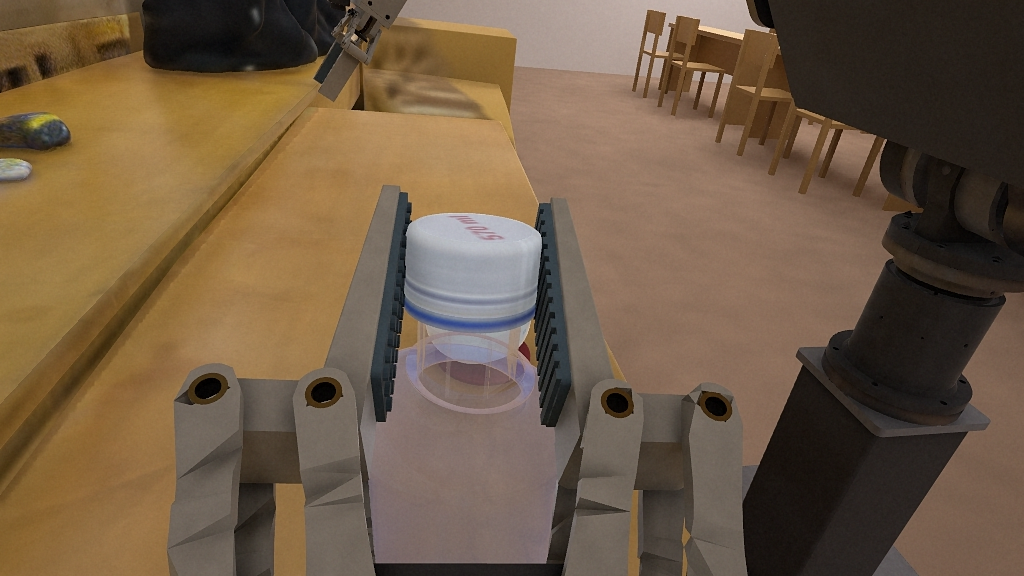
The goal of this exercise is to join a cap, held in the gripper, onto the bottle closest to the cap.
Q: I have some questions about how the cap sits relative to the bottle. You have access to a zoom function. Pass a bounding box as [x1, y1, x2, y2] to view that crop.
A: [360, 200, 550, 390]
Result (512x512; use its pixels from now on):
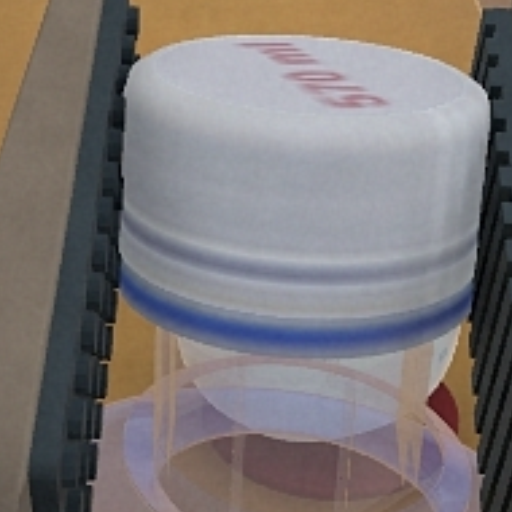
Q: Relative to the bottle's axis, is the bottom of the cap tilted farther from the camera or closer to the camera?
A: Closer
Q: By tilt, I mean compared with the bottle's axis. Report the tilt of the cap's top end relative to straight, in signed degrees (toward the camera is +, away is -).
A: -9°
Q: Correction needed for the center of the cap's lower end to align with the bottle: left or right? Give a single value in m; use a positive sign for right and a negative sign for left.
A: -0.0001
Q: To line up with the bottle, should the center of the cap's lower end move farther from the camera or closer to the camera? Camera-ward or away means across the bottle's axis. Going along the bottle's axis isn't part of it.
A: Farther
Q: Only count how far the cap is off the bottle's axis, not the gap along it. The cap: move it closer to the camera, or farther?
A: Farther
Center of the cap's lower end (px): (296, 285)
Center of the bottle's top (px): (294, 308)
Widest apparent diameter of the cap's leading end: 357 px
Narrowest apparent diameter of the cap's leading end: 135 px
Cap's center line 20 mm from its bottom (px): (310, 82)
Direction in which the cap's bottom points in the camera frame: [-0.09, 0.94, 0.34]
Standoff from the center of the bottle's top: 0.0039 m
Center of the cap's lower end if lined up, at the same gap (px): (296, 274)
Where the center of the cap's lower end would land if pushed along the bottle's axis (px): (294, 319)
